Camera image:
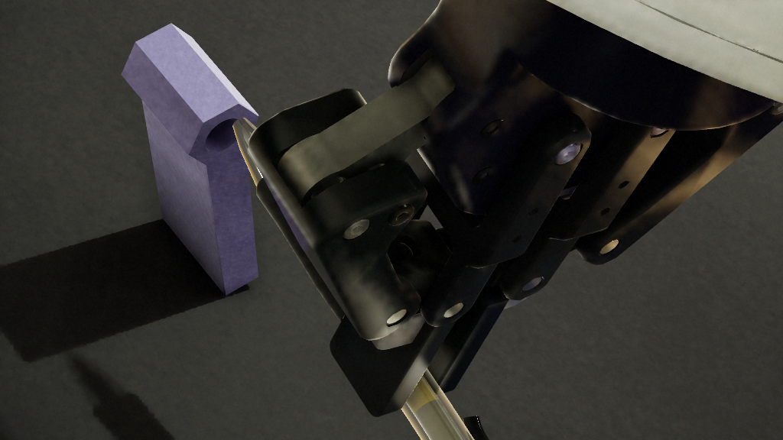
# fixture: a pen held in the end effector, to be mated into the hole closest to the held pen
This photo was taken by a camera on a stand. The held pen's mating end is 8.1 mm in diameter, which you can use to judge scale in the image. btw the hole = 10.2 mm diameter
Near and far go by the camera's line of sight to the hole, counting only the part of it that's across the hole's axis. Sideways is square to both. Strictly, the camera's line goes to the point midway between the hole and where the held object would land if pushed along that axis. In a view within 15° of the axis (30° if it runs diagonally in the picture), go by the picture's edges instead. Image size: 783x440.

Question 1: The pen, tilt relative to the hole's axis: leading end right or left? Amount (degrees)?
right, 6°

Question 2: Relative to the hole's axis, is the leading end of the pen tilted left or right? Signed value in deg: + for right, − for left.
6

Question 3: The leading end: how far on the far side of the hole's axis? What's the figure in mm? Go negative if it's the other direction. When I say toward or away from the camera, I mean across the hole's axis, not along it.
-2

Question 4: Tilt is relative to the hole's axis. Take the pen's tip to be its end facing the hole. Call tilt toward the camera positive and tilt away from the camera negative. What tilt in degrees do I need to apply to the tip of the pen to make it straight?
-8°

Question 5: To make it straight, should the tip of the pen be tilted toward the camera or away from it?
The tip should be tilted 8° away from the camera.
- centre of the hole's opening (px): (223, 135)
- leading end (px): (239, 122)
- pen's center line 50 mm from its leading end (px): (350, 291)
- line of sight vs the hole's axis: 56°
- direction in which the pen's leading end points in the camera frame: [-0.52, -0.77, 0.38]
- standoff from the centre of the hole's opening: 1 mm
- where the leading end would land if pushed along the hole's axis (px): (236, 119)
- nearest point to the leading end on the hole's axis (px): (226, 138)
